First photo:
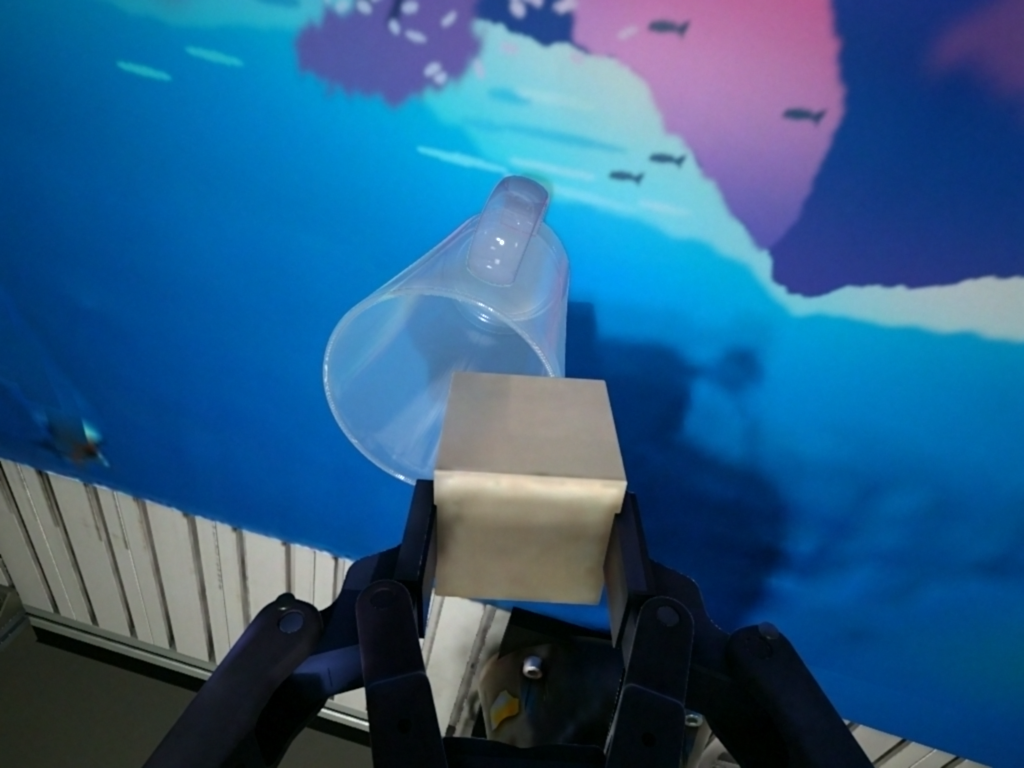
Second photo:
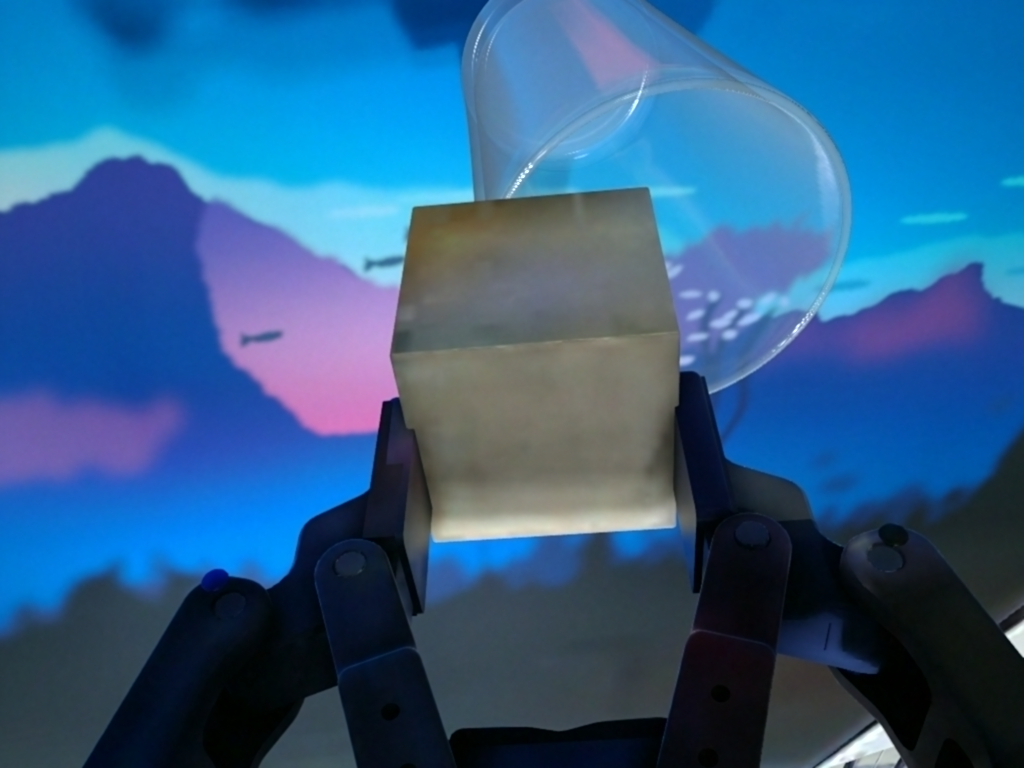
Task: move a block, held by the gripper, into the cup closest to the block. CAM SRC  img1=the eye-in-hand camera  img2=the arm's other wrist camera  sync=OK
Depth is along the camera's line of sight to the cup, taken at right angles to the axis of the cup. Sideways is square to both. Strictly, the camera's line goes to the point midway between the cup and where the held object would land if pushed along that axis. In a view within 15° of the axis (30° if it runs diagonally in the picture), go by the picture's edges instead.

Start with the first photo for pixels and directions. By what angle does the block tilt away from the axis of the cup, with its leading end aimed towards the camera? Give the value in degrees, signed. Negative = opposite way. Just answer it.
-3

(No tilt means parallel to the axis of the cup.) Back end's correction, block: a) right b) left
b

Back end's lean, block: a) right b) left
a

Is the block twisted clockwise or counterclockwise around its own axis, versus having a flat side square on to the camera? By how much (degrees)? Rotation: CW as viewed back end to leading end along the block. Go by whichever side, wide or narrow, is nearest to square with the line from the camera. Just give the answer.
clockwise, 4°

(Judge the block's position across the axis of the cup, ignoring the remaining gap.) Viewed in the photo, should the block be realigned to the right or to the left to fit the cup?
Left

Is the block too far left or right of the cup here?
right
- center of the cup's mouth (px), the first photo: [439, 403]
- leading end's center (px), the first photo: [523, 435]
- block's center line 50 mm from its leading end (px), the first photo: [523, 545]
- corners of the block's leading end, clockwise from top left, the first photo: [452, 369], [605, 379], [585, 492], [451, 484]
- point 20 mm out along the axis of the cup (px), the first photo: [422, 437]
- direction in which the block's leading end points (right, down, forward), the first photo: [0.02, -0.55, 0.84]
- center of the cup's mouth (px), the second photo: [669, 266]
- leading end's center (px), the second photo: [539, 293]
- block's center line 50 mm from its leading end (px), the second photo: [543, 447]
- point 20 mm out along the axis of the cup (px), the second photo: [696, 313]
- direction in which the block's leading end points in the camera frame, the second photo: [0.00, -0.65, 0.76]
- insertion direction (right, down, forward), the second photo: [-0.17, -0.62, 0.76]
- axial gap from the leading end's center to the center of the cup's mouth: 5.9 mm
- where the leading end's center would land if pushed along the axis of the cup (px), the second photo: [534, 279]
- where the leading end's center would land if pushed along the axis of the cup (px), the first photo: [526, 425]
